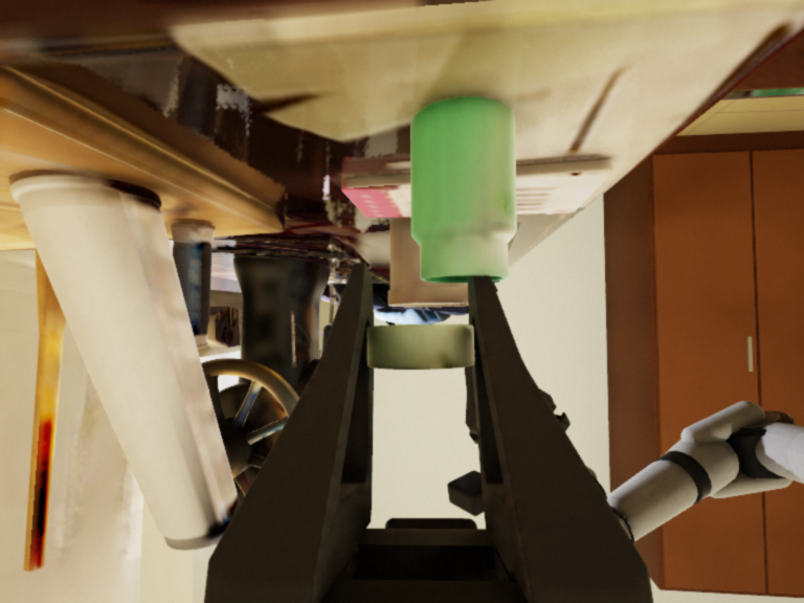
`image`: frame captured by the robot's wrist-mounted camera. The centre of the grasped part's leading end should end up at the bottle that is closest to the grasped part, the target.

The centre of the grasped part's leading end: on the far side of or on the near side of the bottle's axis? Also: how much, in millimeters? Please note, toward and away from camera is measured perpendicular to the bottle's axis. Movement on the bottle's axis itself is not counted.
Hard to tell from this view: somewhere between 10.0 mm to the near side and 2.0 mm to the far side. I'd look again from closer, or from another side.
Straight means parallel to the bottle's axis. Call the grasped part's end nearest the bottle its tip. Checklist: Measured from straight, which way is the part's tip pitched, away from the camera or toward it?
The tip is pitched 2° away from the camera.
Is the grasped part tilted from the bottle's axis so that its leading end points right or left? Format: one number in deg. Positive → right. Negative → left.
-1
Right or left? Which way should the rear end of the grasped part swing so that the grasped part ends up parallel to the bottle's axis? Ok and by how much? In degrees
left, 1°
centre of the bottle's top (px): [463, 279]
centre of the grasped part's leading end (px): [420, 325]
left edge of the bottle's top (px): [419, 280]
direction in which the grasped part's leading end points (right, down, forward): [-0.02, -1.00, 0.08]
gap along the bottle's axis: 13.1 mm
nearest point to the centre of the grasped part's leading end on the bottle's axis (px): [463, 325]
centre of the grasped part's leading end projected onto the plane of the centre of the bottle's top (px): [419, 278]
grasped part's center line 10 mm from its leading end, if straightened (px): [420, 361]
